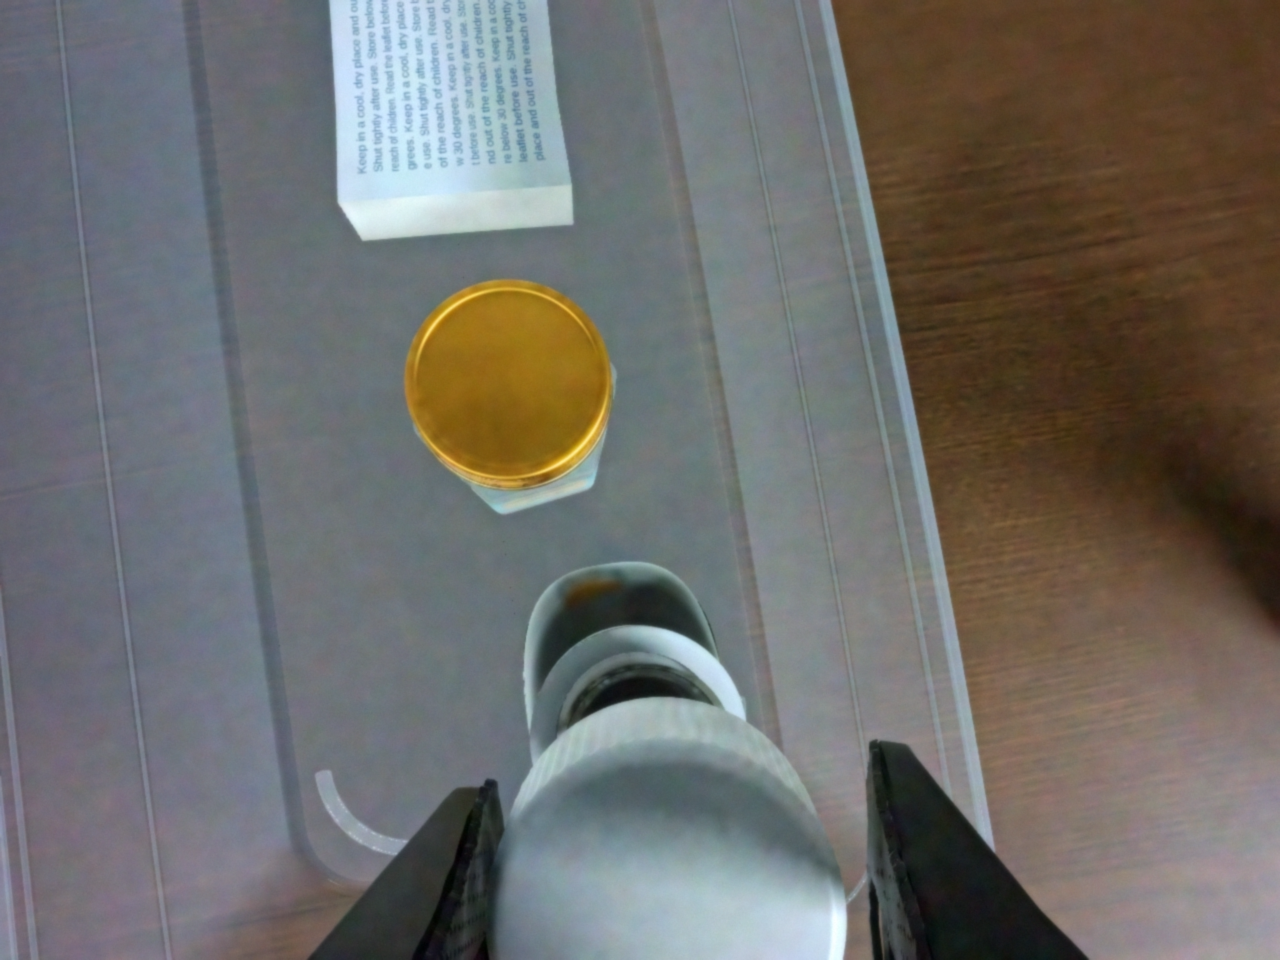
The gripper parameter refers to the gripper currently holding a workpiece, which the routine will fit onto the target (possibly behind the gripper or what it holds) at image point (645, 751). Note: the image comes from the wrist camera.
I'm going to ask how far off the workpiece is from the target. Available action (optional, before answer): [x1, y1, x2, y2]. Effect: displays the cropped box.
[370, 490, 840, 960]
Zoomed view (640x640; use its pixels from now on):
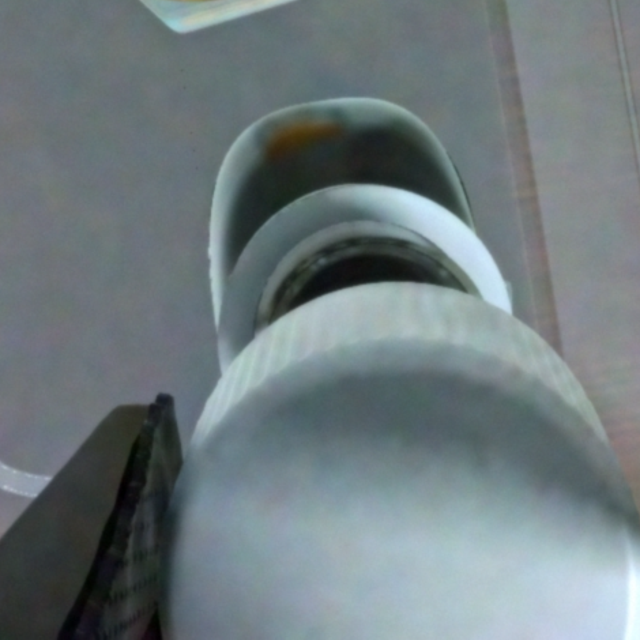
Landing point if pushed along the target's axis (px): [375, 424]
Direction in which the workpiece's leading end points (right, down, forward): [0.01, 0.01, 1.00]
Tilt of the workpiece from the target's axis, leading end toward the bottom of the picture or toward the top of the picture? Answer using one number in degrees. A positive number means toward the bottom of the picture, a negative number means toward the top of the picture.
-7
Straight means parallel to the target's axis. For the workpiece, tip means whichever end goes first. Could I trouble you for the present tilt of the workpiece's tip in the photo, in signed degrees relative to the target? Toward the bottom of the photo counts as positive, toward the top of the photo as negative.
-7°
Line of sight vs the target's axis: 9°
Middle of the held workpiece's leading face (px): [398, 493]
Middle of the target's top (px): [375, 356]
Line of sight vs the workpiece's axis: 20°
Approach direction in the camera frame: [-0.06, 0.13, 0.99]
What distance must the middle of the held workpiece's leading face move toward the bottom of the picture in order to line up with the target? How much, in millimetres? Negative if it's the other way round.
-6
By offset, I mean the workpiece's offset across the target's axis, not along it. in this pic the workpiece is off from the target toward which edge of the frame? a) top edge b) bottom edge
b
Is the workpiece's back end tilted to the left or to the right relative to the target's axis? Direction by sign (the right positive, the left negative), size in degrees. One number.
-4
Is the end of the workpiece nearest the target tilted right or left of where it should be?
right
